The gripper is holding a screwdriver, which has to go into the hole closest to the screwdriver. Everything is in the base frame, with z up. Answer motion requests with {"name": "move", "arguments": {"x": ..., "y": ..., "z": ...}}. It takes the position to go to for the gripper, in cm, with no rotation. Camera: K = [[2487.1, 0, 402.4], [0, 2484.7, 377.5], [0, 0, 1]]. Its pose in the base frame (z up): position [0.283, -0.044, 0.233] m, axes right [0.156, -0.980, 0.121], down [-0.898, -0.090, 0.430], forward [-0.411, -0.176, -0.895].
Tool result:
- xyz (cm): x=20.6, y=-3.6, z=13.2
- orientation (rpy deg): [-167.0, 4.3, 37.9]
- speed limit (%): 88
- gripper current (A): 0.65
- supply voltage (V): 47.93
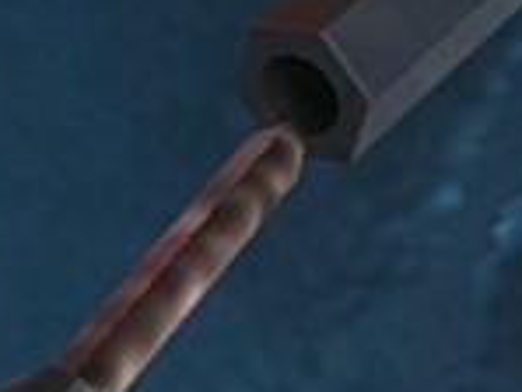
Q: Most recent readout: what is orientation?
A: [-167.0, 4.3, 37.9]
